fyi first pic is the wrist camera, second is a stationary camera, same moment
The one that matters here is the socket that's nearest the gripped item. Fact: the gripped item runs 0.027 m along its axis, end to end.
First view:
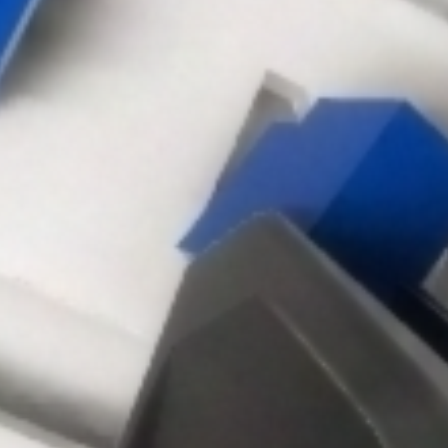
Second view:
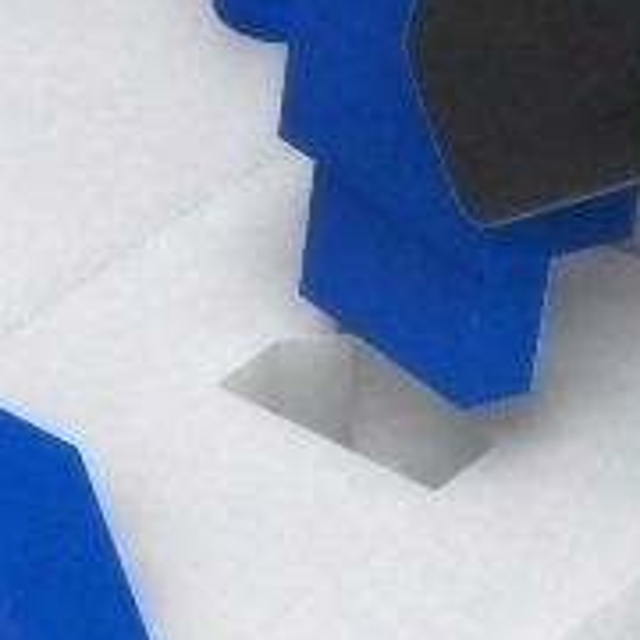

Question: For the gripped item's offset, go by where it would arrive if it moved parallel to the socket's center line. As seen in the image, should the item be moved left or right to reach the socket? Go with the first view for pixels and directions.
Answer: Right
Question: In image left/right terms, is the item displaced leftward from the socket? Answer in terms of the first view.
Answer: Yes
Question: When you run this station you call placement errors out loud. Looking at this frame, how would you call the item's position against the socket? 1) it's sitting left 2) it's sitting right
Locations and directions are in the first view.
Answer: 1
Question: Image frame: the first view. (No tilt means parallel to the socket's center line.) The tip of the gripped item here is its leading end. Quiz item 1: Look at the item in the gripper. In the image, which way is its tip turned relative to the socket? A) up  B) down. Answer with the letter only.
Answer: A
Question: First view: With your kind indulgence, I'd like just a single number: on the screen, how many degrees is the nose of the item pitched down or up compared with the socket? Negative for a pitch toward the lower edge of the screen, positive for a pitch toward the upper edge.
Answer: +5°
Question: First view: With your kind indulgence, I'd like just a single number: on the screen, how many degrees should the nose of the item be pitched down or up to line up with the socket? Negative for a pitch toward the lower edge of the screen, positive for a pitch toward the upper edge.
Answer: -5°
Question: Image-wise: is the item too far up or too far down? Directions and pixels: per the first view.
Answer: Too far down
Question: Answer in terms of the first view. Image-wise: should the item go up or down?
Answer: Up
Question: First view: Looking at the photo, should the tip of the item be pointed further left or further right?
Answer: It should be pointed further right.
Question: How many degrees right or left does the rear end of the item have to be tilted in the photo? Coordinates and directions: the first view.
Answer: 9° left.
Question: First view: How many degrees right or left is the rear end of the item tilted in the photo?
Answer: 9° right.
